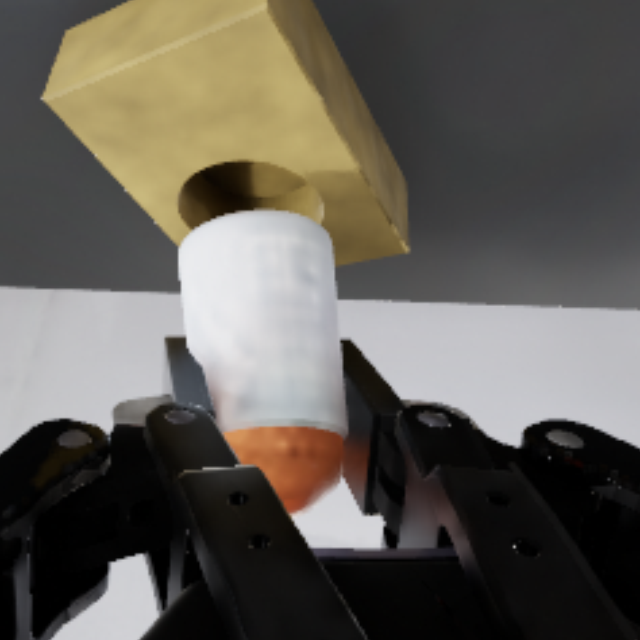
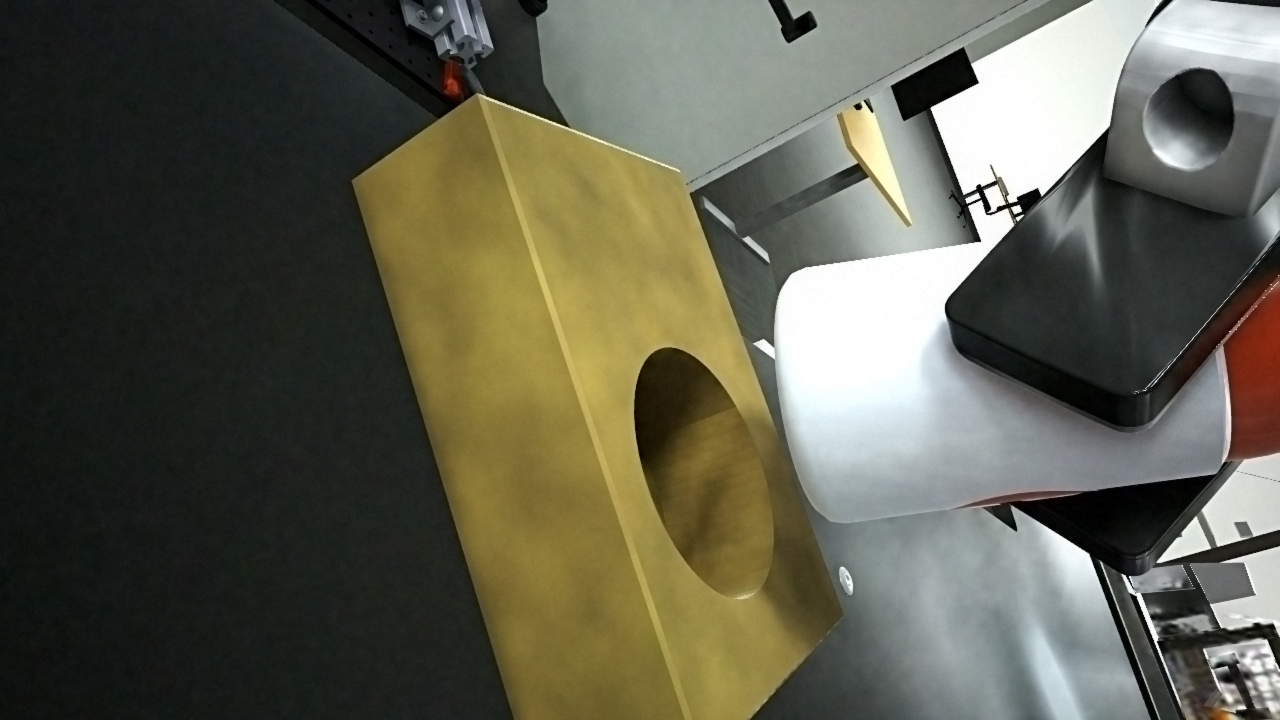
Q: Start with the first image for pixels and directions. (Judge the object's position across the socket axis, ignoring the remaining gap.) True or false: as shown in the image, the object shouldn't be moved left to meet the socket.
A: False
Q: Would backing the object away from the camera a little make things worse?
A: No
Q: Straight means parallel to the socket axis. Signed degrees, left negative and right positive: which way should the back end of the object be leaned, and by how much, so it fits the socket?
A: -10°
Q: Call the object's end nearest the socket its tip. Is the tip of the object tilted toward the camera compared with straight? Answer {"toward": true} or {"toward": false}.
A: {"toward": true}
